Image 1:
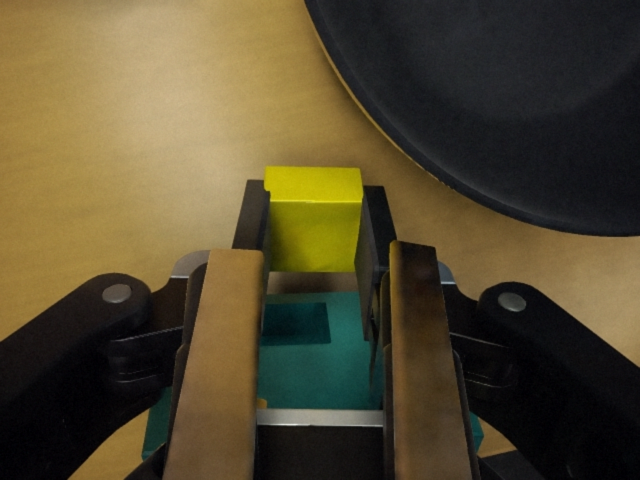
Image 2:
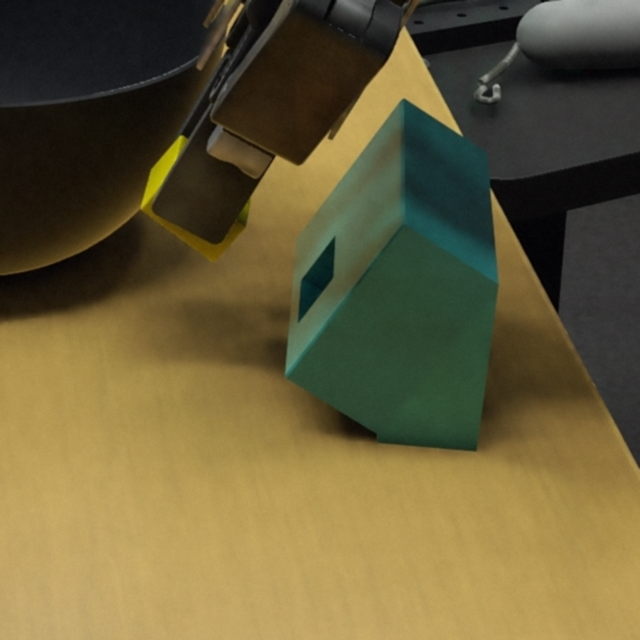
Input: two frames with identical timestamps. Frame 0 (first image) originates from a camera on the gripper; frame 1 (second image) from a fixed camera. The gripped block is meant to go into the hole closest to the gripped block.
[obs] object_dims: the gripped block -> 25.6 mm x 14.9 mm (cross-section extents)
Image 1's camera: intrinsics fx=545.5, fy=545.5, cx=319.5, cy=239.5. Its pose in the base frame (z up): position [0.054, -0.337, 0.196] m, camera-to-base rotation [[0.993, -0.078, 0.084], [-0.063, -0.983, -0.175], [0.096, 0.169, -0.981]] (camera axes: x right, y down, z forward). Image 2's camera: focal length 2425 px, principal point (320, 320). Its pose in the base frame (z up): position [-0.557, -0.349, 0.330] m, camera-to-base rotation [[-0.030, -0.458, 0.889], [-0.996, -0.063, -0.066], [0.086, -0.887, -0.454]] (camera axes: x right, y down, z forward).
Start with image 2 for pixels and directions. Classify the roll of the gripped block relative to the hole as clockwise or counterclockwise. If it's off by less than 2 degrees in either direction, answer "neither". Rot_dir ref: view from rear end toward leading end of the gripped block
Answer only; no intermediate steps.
Clockwise
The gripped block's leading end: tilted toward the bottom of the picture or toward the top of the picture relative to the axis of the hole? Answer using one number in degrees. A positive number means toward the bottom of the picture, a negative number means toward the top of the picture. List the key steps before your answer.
Leading end at (234, 225)
20 mm back along its center line: (178, 183)
If it were straight, that would be at (174, 187)
The difference has a component of 5.1 px toward the top of the picture
At about 3.57 px/mm, that's 5.1 / 3.57 = 1.4 mm
Its rear end leans asin(1.4 / 20) = 4° that way, so its leading end points toward the bottom of the picture
So: 4
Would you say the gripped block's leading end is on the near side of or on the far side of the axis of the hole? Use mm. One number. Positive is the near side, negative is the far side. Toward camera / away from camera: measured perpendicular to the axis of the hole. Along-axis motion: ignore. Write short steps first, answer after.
Image 2: leading end at (234, 225), hole at (316, 279)
Image 1: leading end at (309, 254), hole at (284, 323)
Let g be the gap along the axis, d the offset away from image 2's camera, and s the offset downward in image 2
s ≈ -0.6 mm
In image 2 it looks 27.8 mm out along the axis: 0.97 g + 0.23 d = 27.8
In image 1 it looks 7.3 mm across the axis (right is positive): 0.91 d - 0.42 s = 7.3
Solving: g = 26.8 mm, d = 7.7 mm
So: -7.7
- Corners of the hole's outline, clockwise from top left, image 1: (240, 305), (326, 302), (331, 343), (238, 347)
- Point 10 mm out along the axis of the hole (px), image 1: (284, 301)
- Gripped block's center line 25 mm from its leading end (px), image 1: (313, 186)
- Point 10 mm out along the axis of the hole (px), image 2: (287, 260)
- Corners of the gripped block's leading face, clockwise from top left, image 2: (254, 187), (246, 227), (214, 263), (222, 222)
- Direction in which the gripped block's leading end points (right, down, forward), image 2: [0.78, 0.57, 0.26]
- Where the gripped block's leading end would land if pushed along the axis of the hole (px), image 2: (312, 274)
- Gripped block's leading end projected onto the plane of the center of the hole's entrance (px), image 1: (307, 317)
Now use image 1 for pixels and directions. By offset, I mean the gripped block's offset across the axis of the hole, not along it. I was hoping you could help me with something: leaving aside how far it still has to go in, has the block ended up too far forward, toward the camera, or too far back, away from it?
back
